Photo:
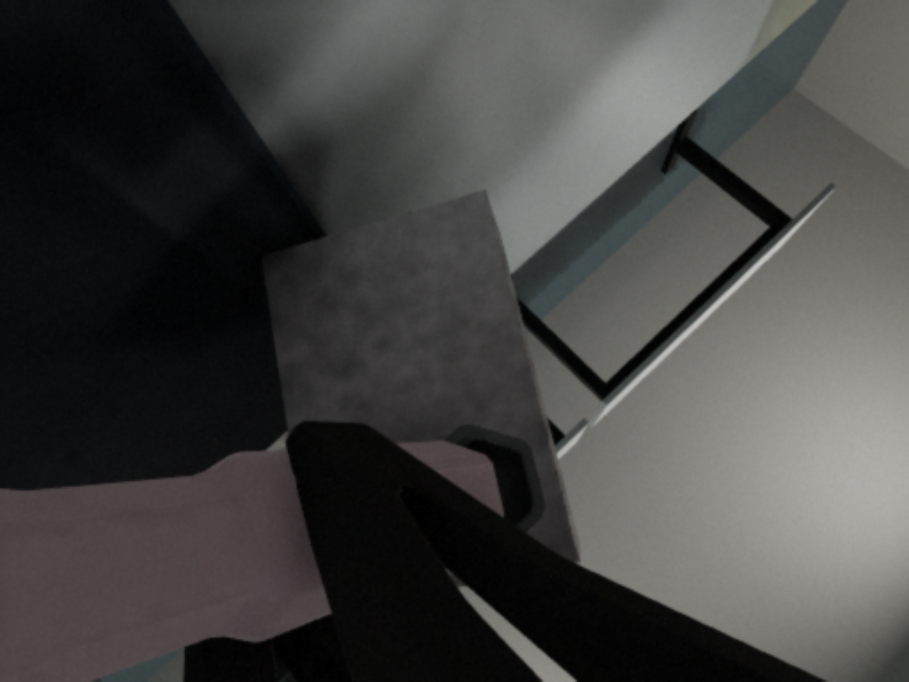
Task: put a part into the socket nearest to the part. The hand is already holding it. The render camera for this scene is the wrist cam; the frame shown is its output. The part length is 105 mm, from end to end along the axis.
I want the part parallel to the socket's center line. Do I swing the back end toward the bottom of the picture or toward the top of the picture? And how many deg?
up, 4°

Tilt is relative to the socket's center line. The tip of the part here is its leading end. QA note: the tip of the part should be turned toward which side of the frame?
Left

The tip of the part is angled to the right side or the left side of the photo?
It is angled to the right side.
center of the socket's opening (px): (478, 490)
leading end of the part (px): (456, 497)
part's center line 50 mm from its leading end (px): (267, 539)
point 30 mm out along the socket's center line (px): (454, 494)
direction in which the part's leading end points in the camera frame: [0.48, 0.11, 0.87]
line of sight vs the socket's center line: 9°

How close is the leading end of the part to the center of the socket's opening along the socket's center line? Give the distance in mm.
Unclear when looking along the axis: probably 19 to 35 mm. A side view would help.
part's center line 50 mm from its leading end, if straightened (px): (376, 514)
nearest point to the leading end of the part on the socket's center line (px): (457, 494)
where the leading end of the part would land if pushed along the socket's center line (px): (477, 493)
